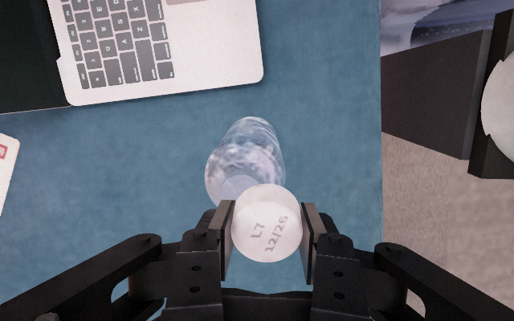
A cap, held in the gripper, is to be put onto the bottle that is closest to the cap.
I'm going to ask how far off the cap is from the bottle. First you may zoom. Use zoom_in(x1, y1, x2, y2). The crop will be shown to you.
zoom_in(190, 130, 330, 270)
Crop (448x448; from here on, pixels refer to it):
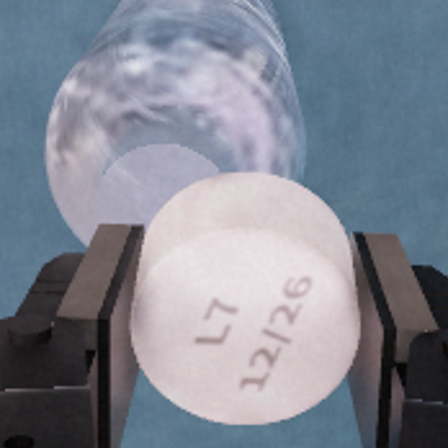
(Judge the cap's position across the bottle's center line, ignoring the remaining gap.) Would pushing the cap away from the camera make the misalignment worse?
No
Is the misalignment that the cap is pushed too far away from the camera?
No
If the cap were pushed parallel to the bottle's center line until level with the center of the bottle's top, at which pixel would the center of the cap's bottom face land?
[242, 198]
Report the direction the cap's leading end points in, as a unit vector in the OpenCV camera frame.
[0.03, -0.36, 0.93]
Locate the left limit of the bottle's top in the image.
[92, 207]
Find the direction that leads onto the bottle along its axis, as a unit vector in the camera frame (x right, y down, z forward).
[0.01, -0.23, 0.97]
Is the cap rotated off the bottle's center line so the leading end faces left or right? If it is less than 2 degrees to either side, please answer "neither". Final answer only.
neither
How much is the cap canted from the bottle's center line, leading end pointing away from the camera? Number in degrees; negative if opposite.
-8
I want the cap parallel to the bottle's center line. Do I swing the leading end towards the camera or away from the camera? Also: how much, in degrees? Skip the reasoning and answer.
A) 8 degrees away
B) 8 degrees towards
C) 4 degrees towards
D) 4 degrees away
A
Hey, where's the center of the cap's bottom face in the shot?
[245, 266]
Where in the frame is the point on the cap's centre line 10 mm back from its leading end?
[245, 302]
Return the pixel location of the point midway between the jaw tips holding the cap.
[244, 304]
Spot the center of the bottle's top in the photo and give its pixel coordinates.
[164, 211]
